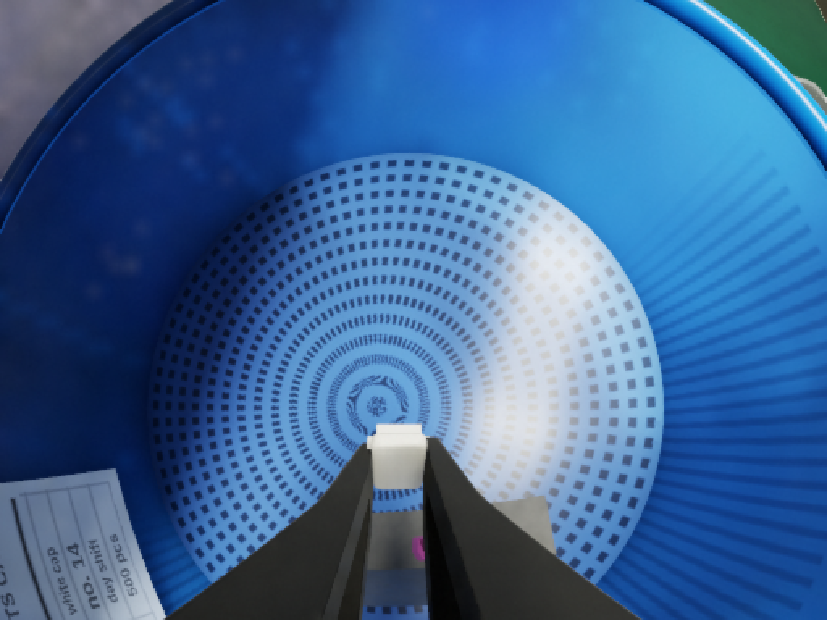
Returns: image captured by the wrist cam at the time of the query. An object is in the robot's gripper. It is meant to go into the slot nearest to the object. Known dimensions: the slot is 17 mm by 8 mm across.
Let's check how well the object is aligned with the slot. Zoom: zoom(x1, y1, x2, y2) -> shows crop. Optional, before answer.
zoom(270, 380, 490, 600)
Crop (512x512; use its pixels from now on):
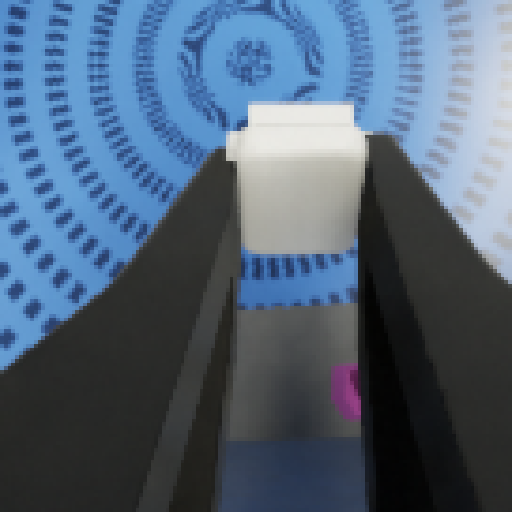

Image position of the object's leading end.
(297, 233)

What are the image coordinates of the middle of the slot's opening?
(402, 388)

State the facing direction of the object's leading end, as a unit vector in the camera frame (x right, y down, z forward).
[-0.05, 0.78, 0.62]

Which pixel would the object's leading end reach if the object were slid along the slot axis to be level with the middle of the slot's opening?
(352, 369)

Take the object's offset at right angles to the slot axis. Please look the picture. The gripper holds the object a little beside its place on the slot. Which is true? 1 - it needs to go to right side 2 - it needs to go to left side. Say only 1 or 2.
1

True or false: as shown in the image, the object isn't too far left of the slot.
False

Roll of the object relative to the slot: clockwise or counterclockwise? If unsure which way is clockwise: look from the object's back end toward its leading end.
counterclockwise

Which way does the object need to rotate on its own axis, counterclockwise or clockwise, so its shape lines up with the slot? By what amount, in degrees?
4 deg clockwise

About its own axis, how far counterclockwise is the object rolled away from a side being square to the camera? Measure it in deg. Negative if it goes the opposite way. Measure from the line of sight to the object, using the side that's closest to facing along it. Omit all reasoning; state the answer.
3

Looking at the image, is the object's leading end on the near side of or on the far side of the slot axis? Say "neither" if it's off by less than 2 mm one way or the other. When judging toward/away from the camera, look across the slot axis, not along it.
far side

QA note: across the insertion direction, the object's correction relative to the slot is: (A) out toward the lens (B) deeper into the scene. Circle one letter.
A

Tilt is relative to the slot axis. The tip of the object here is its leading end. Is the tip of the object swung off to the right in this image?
No.

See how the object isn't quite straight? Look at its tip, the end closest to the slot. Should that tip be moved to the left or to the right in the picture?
Right

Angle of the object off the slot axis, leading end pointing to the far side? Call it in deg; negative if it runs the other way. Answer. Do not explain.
13
